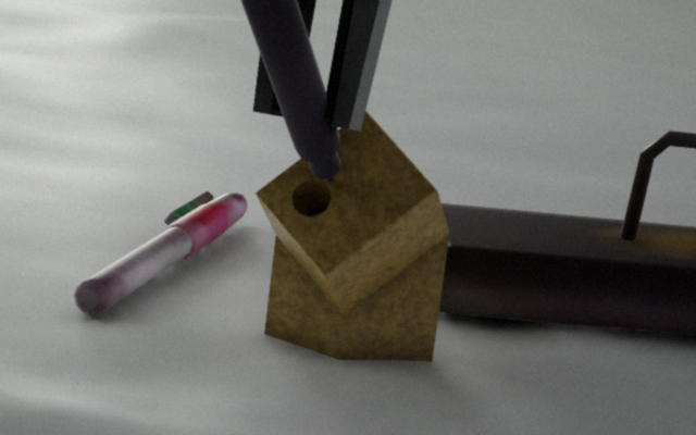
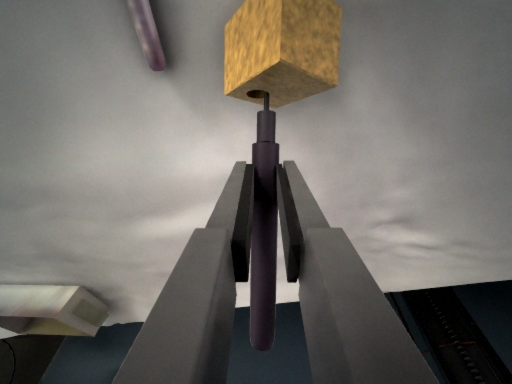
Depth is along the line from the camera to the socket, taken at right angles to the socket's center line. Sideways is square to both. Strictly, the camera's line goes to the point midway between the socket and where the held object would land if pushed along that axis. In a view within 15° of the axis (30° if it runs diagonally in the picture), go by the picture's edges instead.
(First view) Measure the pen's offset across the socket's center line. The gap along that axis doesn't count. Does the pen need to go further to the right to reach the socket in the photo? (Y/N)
N
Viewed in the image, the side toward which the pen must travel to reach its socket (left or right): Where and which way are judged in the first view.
Left
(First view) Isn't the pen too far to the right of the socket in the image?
Yes
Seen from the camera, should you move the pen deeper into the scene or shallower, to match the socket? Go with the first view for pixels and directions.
Shallower
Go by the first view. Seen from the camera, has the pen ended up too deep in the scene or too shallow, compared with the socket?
Too deep
